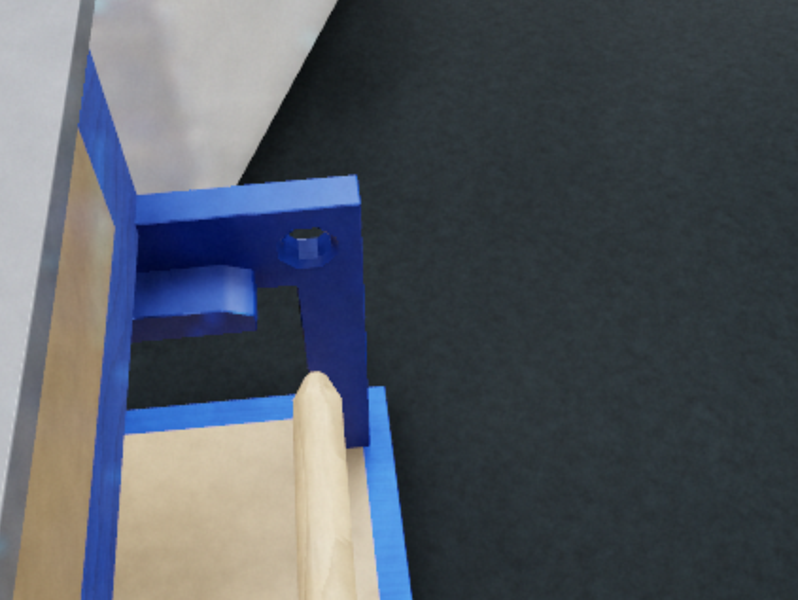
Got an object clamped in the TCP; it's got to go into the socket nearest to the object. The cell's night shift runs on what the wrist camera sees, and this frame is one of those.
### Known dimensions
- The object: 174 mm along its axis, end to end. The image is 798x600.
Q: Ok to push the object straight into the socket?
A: Not yet. Swing the object's back end 7.5 deg to the far side, pivoting on its leading end. Shift the object 6.2 mm to the far side. Then guide it straight in.
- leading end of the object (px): [315, 377]
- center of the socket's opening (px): [307, 248]
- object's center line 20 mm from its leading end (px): [321, 479]
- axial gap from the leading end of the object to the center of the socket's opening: 33.2 mm
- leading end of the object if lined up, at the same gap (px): [319, 395]
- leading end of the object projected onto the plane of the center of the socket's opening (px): [304, 227]
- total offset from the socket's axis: 6.2 mm
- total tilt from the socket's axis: 7.6 deg
